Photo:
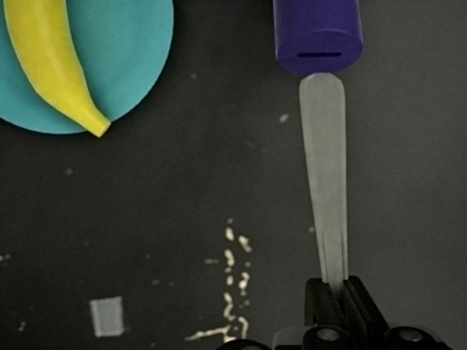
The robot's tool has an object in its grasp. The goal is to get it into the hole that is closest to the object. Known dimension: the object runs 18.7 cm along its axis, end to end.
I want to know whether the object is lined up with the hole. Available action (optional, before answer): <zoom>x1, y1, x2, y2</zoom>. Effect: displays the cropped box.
<zoom>227, 0, 467, 240</zoom>
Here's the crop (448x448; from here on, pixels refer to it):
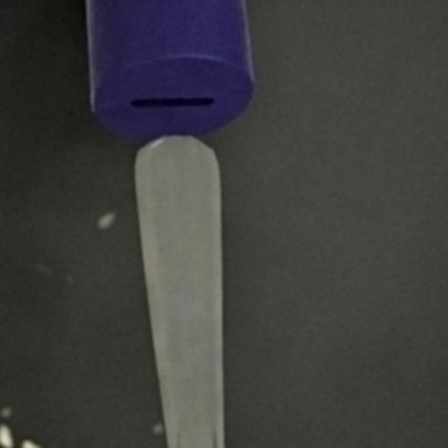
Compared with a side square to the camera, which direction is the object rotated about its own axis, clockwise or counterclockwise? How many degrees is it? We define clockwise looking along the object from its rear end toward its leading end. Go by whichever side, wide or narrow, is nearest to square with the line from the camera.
11° clockwise
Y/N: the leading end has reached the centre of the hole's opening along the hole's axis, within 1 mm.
No
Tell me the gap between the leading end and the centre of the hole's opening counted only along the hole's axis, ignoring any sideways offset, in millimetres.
8
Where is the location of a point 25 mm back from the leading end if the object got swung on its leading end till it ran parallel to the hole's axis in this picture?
[184, 258]
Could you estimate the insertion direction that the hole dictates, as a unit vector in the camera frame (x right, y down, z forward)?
[-0.02, -0.95, 0.31]
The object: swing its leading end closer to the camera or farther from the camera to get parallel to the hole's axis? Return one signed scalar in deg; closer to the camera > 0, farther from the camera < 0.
1
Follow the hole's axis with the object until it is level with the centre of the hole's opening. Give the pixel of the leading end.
[172, 100]
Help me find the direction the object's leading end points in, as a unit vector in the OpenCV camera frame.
[0.00, -0.95, 0.31]
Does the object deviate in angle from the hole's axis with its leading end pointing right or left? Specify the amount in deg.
1° right
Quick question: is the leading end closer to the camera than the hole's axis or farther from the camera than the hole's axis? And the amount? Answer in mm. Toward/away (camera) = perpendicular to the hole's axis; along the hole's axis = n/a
1 mm closer
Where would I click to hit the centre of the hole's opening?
[172, 102]
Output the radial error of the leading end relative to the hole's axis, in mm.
1
